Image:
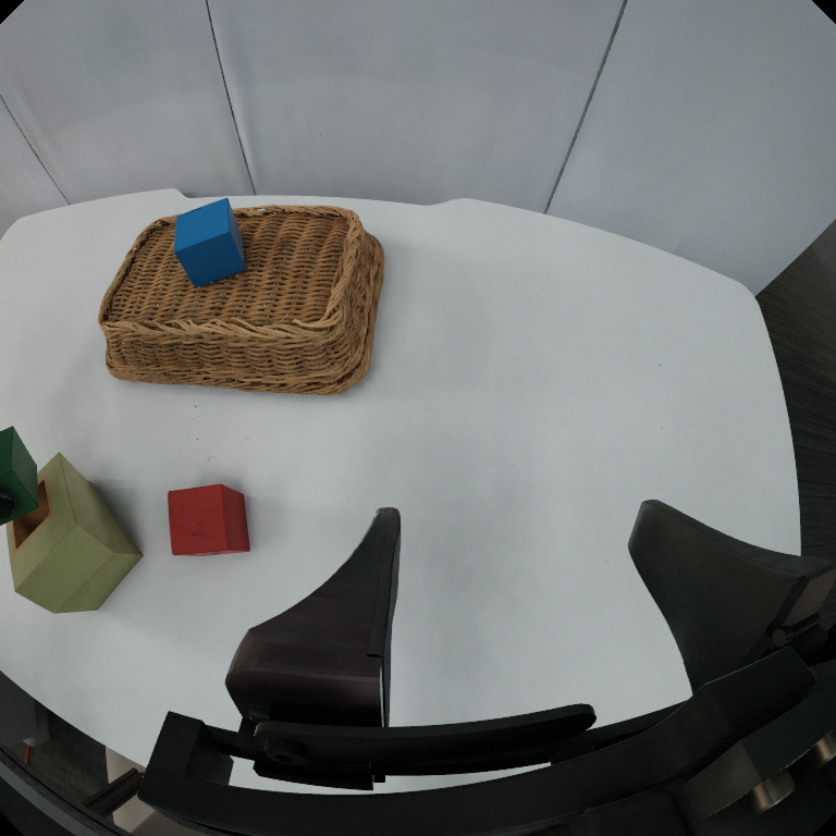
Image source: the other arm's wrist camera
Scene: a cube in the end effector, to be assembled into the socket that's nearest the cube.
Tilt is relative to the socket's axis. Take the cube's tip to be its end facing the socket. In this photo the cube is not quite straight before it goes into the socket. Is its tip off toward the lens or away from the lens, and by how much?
Away from the lens, 15.3°

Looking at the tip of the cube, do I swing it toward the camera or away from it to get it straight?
Toward

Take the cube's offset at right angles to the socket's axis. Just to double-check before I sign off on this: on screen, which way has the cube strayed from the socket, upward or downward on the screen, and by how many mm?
Upward, 4.1 mm

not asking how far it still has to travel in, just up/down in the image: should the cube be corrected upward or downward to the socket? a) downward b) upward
a

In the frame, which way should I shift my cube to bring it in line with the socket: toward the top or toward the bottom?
bottom

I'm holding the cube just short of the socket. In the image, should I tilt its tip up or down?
Up

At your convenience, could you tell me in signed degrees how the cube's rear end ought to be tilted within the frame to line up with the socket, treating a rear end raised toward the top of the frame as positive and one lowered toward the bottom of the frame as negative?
-9.3°

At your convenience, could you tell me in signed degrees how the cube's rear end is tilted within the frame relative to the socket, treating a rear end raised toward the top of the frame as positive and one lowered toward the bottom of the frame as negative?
+9.3°

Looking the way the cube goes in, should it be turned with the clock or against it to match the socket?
Against it
